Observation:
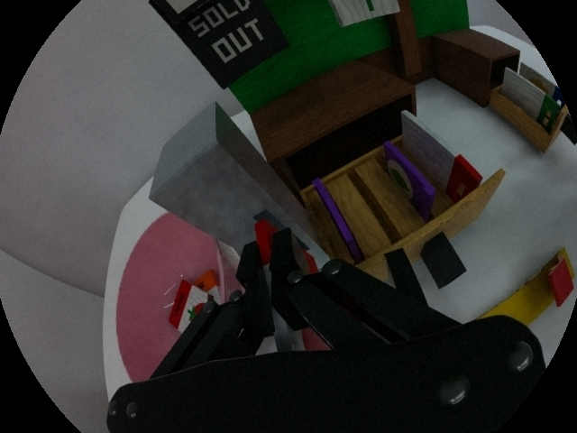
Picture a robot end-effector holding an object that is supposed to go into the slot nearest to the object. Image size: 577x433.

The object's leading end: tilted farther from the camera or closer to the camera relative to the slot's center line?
Farther

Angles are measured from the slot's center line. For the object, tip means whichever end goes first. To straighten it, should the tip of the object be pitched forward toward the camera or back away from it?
The tip should be pitched forward toward the camera.

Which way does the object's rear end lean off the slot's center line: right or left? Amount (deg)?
Left, 4 deg

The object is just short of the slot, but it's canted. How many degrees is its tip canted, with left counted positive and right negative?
-4°

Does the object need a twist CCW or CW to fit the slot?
It needs a 3° twist CW.

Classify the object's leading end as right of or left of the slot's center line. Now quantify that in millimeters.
0.0 mm

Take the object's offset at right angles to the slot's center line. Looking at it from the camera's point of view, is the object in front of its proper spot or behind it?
front

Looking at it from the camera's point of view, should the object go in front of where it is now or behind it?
behind
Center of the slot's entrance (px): [286, 236]
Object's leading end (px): [289, 243]
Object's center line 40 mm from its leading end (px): [311, 327]
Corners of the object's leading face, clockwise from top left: [253, 223], [263, 218], [314, 257], [306, 260]
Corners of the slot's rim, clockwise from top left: [252, 217], [266, 208], [310, 248], [300, 254]
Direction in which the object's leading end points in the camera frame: [-0.22, -0.75, 0.62]
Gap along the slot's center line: 5.4 mm
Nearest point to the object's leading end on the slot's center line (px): [290, 245]
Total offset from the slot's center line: 1.6 mm
